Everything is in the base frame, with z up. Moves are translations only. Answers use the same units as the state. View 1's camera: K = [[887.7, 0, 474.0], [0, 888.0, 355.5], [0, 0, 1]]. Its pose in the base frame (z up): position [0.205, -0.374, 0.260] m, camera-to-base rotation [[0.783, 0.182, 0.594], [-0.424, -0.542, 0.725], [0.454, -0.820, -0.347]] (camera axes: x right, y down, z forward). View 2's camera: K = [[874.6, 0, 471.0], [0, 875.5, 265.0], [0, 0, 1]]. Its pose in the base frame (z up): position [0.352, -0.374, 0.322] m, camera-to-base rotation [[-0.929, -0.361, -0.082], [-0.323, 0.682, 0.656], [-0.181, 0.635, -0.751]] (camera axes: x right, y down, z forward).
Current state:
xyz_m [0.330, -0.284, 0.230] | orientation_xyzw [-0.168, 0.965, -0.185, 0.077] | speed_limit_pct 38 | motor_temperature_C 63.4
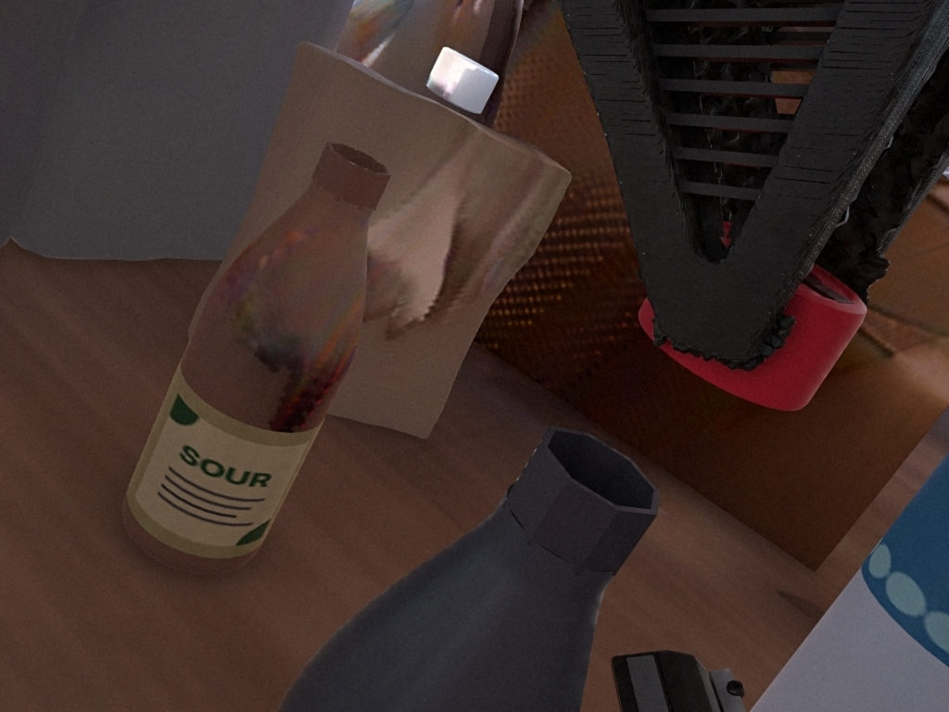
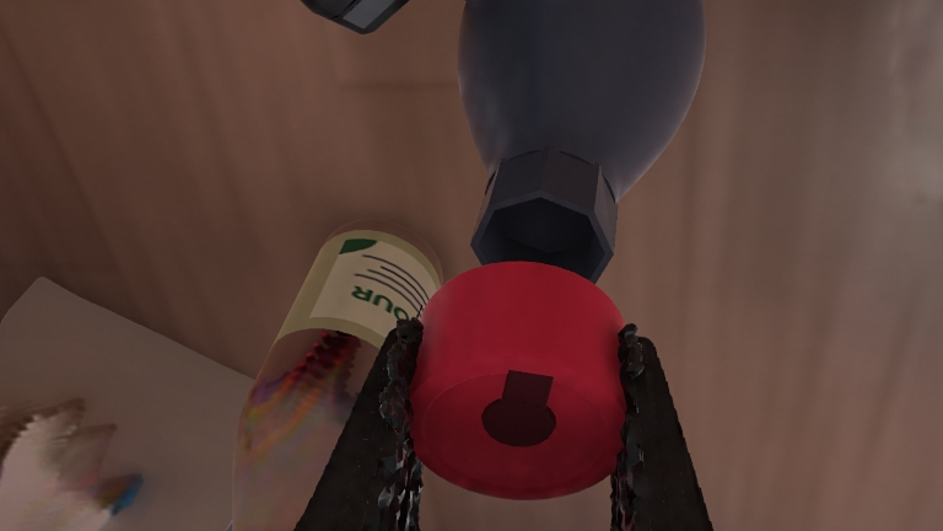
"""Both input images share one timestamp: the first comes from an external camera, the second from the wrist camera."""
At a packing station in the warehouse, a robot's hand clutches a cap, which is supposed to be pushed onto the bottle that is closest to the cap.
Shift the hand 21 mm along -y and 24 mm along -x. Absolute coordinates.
[0.306, -0.305, 0.230]

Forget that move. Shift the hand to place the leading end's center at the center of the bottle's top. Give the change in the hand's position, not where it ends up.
[-0.002, 0.007, -0.031]
